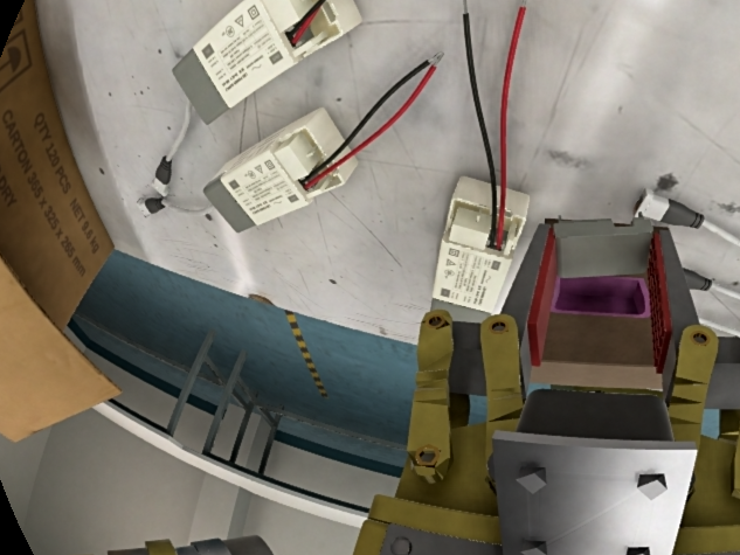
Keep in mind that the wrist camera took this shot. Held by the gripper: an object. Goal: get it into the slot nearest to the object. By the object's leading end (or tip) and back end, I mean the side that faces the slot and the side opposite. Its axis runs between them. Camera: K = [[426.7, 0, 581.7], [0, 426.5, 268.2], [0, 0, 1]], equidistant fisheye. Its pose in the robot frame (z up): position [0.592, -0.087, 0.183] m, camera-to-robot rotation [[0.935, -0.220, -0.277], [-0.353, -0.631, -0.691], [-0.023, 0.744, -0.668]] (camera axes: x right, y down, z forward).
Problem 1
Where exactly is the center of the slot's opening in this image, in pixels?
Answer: (599, 294)

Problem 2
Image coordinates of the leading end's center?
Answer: (600, 261)

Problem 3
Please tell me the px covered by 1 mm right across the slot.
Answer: 2.1

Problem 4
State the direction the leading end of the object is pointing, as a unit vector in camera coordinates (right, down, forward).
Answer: [0.00, 0.66, 0.75]

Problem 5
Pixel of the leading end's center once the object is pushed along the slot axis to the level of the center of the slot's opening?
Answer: (595, 293)

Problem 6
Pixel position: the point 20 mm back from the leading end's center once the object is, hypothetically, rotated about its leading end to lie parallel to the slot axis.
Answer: (605, 229)

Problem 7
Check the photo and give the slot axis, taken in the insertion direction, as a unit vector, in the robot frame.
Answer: [-0.42, -0.91, 0.00]

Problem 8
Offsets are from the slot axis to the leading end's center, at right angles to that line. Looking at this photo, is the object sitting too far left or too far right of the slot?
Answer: It's sitting too far left.

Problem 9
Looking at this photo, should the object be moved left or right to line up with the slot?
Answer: It should be moved right.

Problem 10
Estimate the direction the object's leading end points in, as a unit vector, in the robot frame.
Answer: [-0.35, -0.94, -0.01]

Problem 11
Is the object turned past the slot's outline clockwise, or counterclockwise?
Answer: counterclockwise

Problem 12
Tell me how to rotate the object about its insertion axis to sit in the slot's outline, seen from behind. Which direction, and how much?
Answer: Clockwise, 5.7 degrees

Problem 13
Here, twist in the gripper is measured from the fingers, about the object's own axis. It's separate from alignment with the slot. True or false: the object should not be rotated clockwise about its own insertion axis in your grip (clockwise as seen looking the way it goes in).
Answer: False

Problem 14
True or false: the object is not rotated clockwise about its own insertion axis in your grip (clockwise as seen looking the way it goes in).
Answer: True

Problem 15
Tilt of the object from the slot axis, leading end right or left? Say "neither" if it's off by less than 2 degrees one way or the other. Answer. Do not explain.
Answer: Right

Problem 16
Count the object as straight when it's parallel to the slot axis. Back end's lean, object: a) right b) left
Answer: b

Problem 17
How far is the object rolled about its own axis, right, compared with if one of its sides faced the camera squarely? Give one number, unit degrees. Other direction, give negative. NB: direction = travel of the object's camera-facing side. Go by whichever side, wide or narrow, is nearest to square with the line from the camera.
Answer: 8.1

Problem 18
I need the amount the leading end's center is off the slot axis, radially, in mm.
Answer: 2 mm

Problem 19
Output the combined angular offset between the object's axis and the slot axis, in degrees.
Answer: 4.2 degrees
